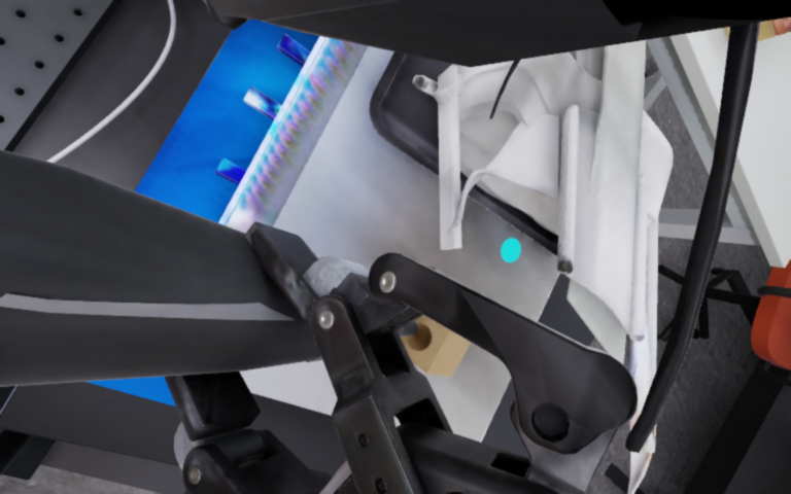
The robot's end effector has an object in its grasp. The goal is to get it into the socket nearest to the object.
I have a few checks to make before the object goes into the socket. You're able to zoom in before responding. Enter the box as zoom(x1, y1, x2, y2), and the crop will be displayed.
zoom(360, 260, 470, 370)
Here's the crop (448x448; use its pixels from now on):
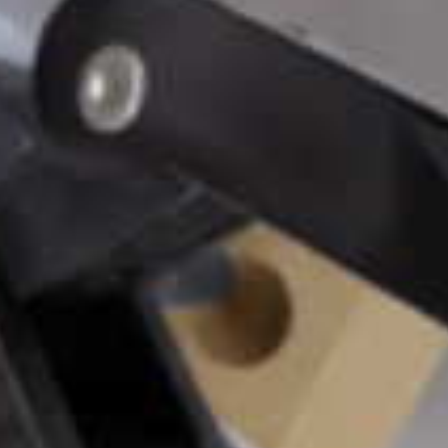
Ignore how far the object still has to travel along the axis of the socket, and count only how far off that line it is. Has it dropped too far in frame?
No
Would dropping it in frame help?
Yes
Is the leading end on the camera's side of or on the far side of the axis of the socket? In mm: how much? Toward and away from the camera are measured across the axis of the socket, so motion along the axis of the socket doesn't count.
Far side, 2.7 mm
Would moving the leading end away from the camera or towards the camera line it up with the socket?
Towards
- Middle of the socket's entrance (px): [240, 311]
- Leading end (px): [207, 275]
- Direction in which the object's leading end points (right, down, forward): [0.47, 0.25, 0.85]
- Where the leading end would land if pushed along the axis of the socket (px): [233, 282]
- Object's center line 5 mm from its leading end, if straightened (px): [192, 270]
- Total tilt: 5°
